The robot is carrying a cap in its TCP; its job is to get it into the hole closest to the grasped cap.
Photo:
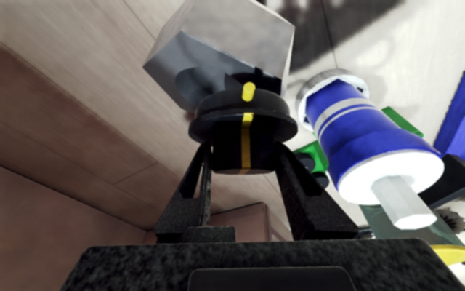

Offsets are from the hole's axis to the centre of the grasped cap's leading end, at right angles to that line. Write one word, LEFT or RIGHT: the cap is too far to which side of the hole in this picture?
RIGHT
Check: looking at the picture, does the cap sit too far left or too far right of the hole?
Too far right
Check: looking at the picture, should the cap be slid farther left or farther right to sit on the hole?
Farther left
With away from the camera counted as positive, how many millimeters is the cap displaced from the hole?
-29.8 mm
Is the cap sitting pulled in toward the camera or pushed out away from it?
Pulled in toward the camera, 29.8 mm.
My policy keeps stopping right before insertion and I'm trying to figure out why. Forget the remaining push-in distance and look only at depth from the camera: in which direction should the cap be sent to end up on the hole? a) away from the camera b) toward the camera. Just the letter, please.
a
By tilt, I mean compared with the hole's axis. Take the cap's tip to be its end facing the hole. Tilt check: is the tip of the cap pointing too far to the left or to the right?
left
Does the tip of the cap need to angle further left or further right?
Further right
